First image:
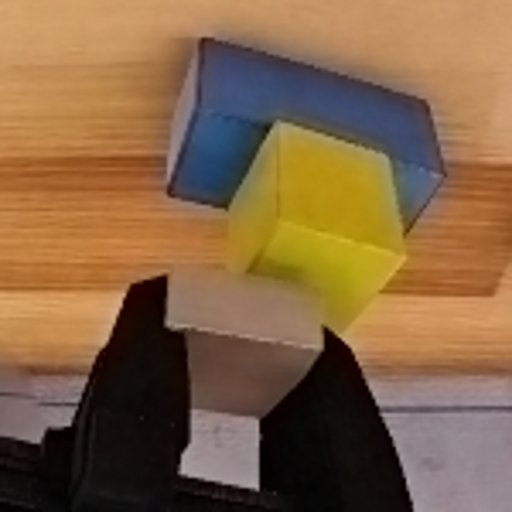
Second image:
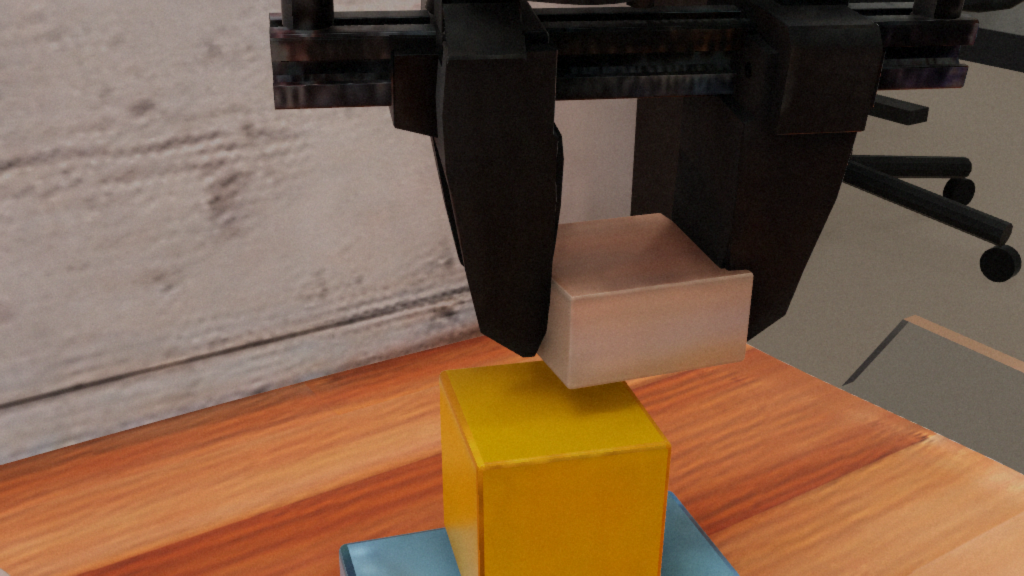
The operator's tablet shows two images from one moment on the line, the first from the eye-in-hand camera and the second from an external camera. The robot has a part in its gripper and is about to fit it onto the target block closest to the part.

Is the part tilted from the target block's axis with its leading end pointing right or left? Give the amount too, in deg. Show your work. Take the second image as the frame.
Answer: Leading end at (616, 336)
10 mm back along its center line: (619, 278)
If it were straight, that would be at (619, 278)
The difference has a component of 0.3 px left
At about 6.46 px/mm, that's 0.3 / 6.46 = 0.0 mm
Its tail end leans asin(0.0 / 10) = 0° that way
=> 0°
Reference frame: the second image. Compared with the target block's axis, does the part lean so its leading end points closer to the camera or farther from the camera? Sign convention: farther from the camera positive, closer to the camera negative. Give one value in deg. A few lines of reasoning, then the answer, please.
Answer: Leading end at (616, 336)
10 mm back along its center line: (619, 278)
If it were straight, that would be at (619, 278)
The difference has a component of 0.5 px farther from the camera
At about 2.48 px/mm, that's 0.5 / 2.48 = 0.2 mm
Its tail end leans asin(0.2 / 10) = 1° that way, so its leading end points closer to the camera
=> -1
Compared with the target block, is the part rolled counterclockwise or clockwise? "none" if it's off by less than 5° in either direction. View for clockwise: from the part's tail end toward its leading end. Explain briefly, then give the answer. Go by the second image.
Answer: Across its leading end, its midline runs from (530, 349) to (698, 324)
Matched to the target block, that would run from (526, 345) to (702, 328)
So it's rolled about 7° counterclockwise
=> Counterclockwise
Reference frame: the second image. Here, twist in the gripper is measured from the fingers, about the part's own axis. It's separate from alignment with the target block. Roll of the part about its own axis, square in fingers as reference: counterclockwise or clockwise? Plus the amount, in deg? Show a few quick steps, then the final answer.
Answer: Across its leading end, its midline runs from (530, 349) to (698, 324)
Square in the fingers, that would run from (525, 343) to (704, 330)
So it's rolled about 9° counterclockwise
=> 9° counterclockwise
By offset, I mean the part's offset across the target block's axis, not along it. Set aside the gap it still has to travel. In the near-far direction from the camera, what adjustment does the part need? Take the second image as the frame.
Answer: Move it nearer the camera.
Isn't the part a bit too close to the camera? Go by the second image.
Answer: No
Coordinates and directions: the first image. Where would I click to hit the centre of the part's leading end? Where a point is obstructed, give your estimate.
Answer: (229, 316)
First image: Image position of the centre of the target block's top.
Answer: (313, 284)
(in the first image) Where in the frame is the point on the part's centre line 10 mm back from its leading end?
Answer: (227, 357)
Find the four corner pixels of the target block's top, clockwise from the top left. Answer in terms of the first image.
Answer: (277, 220), (410, 257), (343, 337), (222, 308)
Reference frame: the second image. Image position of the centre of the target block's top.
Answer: (548, 403)
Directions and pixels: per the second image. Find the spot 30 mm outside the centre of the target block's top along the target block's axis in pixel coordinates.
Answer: (554, 213)
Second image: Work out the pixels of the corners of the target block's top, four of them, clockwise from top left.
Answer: (437, 368), (608, 351), (674, 443), (476, 467)
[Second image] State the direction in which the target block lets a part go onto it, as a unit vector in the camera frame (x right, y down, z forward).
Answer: [-0.01, 0.92, 0.39]
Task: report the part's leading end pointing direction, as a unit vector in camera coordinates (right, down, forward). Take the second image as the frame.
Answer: [-0.01, 0.93, 0.38]
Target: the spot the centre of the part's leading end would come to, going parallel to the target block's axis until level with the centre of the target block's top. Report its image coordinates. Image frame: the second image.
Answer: (614, 362)
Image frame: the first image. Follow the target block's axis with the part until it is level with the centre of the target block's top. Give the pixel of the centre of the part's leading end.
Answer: (229, 298)
